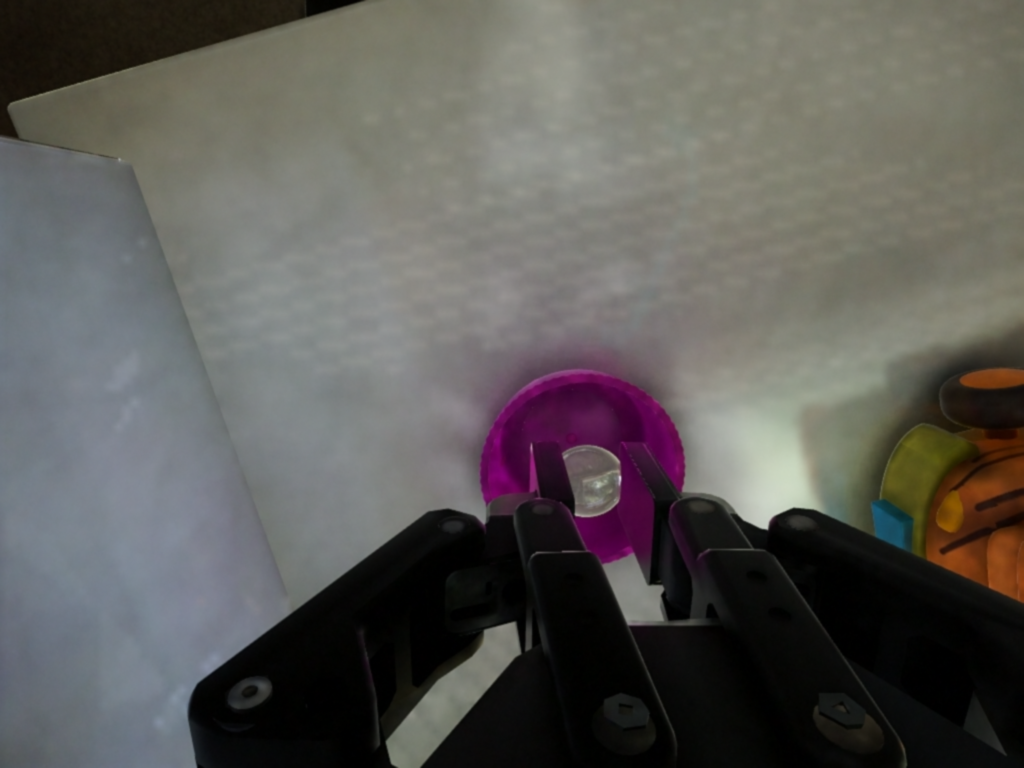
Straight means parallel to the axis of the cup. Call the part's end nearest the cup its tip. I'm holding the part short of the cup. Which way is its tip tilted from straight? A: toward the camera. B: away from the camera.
A
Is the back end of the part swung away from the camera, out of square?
Yes
